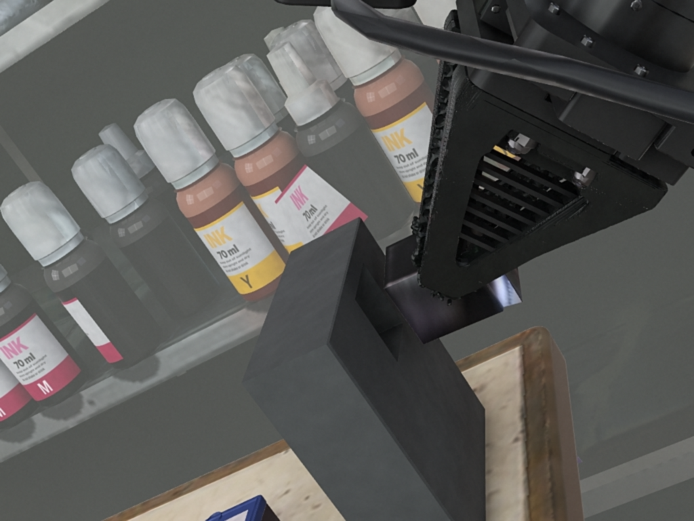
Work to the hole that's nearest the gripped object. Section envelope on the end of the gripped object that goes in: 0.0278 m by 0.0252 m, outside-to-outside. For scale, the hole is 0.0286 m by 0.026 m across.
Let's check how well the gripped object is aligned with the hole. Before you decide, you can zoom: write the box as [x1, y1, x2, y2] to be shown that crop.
[300, 230, 470, 400]
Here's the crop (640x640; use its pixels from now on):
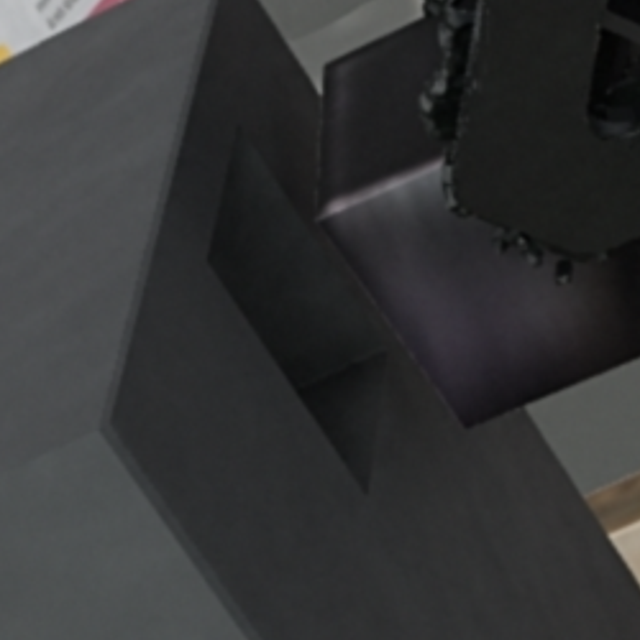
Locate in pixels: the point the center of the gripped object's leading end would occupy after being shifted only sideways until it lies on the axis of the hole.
(402, 260)
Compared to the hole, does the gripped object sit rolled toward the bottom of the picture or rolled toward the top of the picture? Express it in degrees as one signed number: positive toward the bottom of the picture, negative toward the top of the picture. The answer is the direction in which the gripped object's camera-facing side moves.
7.7
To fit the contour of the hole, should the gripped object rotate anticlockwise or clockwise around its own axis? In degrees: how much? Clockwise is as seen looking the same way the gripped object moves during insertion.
clockwise, 7.7°
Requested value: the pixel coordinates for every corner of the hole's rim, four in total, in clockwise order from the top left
(237, 123), (387, 349), (367, 497), (206, 260)
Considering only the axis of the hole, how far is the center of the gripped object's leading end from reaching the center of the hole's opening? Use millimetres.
11.0 mm
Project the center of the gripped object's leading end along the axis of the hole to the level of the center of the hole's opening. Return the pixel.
(290, 292)
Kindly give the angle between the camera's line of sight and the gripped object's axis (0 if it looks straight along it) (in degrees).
72.2°
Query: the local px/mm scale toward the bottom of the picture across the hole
10.6
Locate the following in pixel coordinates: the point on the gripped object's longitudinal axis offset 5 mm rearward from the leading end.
(439, 225)
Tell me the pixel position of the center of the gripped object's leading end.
(391, 246)
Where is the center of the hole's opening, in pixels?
(301, 307)
